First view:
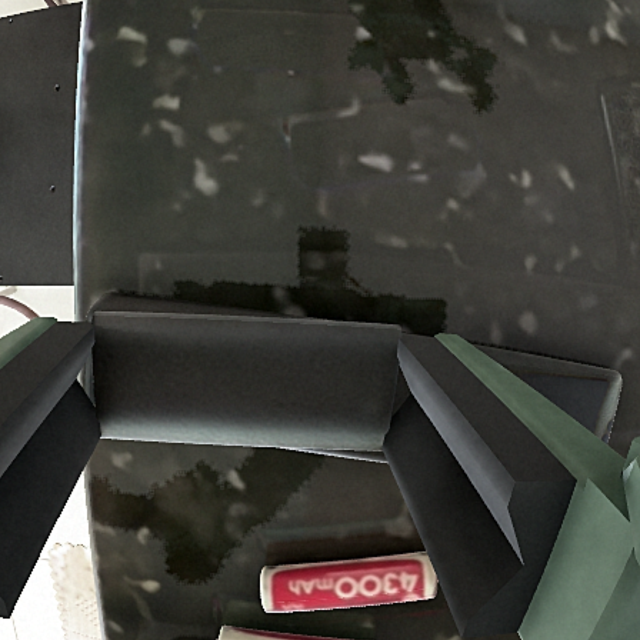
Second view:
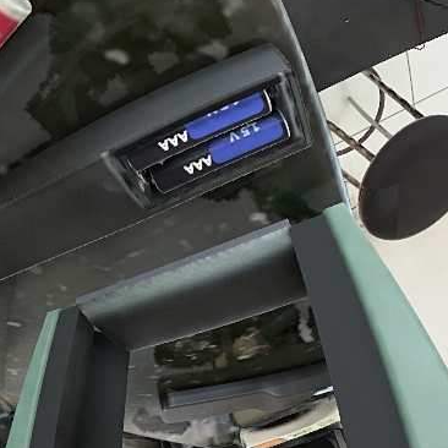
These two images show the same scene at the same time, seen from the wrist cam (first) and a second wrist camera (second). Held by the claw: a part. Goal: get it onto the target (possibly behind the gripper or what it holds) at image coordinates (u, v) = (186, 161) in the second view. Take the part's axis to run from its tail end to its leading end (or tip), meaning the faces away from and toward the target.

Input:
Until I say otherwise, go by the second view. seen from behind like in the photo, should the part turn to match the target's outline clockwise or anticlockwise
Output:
clockwise
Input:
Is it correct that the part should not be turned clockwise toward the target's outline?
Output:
No
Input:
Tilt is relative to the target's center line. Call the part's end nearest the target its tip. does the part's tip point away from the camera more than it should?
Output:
yes
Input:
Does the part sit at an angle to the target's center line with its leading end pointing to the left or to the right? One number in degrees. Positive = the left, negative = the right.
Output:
-9
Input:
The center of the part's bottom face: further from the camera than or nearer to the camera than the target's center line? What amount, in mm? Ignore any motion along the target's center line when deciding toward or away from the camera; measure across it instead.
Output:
11.8 mm further
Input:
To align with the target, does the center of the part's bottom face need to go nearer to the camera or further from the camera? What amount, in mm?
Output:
11.8 mm nearer
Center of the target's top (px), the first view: (223, 383)
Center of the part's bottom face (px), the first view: (244, 382)
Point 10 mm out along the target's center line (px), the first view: (215, 393)
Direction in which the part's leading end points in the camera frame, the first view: [0.03, -0.37, 0.93]
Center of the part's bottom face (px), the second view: (195, 295)
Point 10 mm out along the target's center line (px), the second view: (192, 182)
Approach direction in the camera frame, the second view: [-0.22, -0.68, 0.70]
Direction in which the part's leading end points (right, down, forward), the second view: [-0.05, -0.64, 0.77]
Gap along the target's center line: 36.3 mm
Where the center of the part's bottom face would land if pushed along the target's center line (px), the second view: (173, 198)
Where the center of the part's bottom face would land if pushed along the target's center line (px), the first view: (263, 348)
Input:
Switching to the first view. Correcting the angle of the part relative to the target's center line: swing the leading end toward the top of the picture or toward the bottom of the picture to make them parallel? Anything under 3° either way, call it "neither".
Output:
Down
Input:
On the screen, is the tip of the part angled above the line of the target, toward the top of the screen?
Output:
Yes
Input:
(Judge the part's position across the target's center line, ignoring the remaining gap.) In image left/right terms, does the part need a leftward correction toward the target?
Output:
Yes
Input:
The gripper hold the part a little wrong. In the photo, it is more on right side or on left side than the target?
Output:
Right side
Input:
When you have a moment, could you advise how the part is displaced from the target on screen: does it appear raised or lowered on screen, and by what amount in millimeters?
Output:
Raised, 9.0 mm
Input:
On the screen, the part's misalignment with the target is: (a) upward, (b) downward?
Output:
(a) upward
